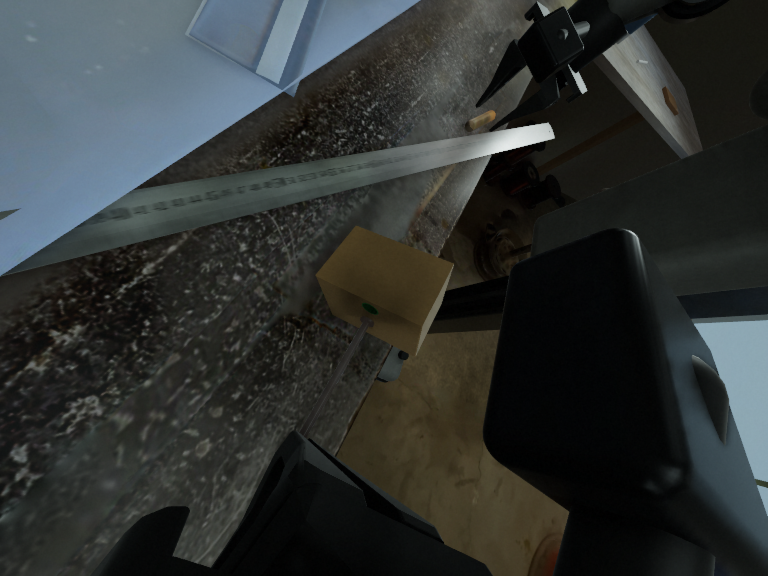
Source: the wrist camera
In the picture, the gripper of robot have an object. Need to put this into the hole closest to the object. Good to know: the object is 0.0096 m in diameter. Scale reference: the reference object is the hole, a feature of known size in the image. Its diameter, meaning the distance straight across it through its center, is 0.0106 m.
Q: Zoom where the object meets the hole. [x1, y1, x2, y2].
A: [310, 270, 410, 370]
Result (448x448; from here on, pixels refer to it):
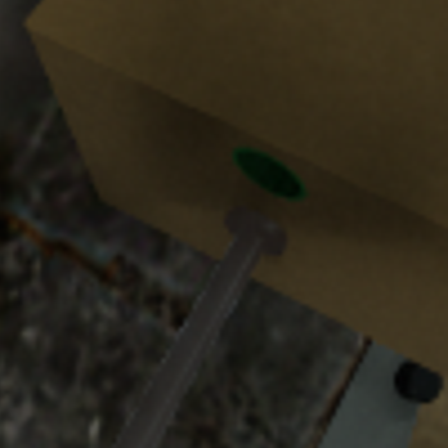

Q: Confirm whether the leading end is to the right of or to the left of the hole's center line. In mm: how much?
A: Right, 2.7 mm

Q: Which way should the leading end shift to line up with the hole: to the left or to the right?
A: Left

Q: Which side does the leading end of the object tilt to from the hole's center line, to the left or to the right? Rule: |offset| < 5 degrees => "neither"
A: neither

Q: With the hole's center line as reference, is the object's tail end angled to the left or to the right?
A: Right
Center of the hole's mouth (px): (269, 174)
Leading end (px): (262, 221)
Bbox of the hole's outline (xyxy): [237, 150, 301, 197]
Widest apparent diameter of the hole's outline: 76 px
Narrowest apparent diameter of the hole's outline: 27 px
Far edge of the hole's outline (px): (262, 185)
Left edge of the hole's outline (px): (237, 153)
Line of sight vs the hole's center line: 68.5 degrees
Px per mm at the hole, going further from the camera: 2.6
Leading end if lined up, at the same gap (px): (250, 204)
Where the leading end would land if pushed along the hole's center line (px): (280, 191)
